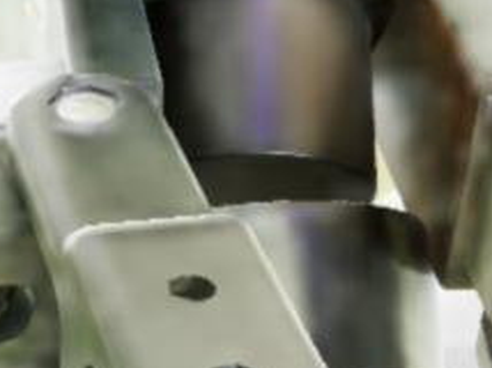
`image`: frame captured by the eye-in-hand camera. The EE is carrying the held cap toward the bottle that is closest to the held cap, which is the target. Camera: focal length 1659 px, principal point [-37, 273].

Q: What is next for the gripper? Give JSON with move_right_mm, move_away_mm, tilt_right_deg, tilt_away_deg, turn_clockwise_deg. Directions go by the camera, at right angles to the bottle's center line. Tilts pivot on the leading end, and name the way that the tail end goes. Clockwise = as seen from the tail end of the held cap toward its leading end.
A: {"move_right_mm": -2.0, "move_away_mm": 0.0, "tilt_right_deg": -2, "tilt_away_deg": -7, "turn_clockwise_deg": 0}
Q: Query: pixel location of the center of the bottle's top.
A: [245, 202]
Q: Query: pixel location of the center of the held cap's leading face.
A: [268, 236]
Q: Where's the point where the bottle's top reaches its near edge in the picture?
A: [243, 152]
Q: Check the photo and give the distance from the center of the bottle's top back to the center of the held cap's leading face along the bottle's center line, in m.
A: 0.004 m
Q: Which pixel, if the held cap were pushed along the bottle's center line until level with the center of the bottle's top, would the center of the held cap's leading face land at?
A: [267, 201]
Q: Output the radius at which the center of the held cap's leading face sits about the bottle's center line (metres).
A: 0.002 m
